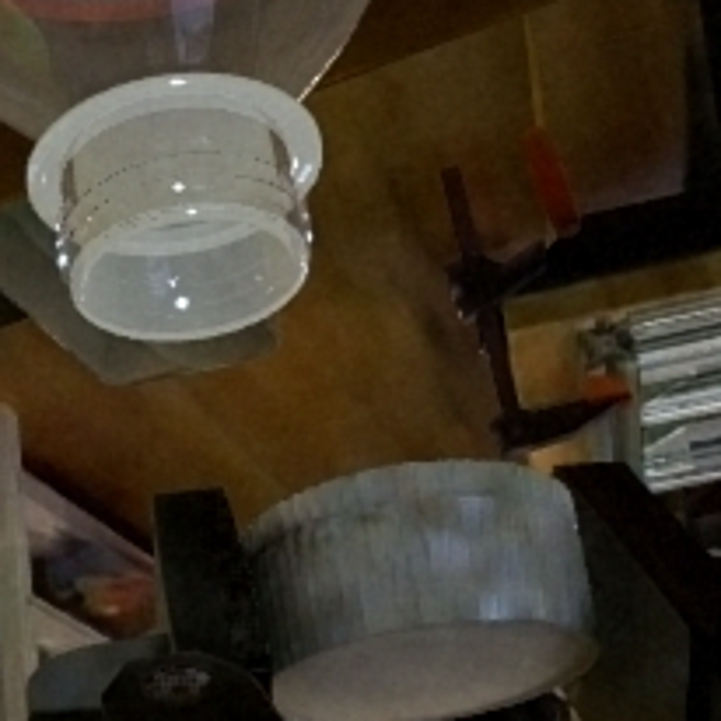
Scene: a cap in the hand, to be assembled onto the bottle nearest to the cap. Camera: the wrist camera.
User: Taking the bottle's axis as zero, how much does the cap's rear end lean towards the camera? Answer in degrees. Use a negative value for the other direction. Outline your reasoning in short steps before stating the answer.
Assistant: Leading end at (402, 527)
10 mm back along its center line: (420, 630)
If it were straight, that would be at (421, 629)
The difference has a component of 0.5 px further from the camera
At about 3.74 px/mm, that's 0.5 / 3.74 = 0.1 mm
Its rear end leans asin(0.1 / 10) = 1° that way, so its leading end points nearer to the camera
Answer: -1
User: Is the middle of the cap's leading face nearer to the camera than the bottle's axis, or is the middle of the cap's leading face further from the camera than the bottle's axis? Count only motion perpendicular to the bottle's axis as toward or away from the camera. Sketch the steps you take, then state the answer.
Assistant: Leading end at (402, 527), bottle at (189, 281)
Gap along the axis ≈ 34.0 mm
Pushed straight on, it lands at (345, 219)
Its miss has a component of 35.2 px nearer to the camera
Scale that way ≈ 5.17 px/mm
Offset = 35.2 / 5.17 = 6.8 mm
Answer: nearer
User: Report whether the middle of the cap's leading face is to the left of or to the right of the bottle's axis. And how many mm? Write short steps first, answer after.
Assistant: Leading end at (402, 527), bottle at (189, 281)
Gap along the axis ≈ 34.0 mm
Pushed straight on, it lands at (345, 219)
Its miss has a component of 163.9 px to the right
Scale that way ≈ 9.83 px/mm
Offset = 163.9 / 9.83 = 16.7 mm
Answer: 16.7 mm right
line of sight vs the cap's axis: 68°
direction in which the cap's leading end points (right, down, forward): [-0.08, -0.90, 0.43]
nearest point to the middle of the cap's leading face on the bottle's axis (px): (229, 580)
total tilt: 1°
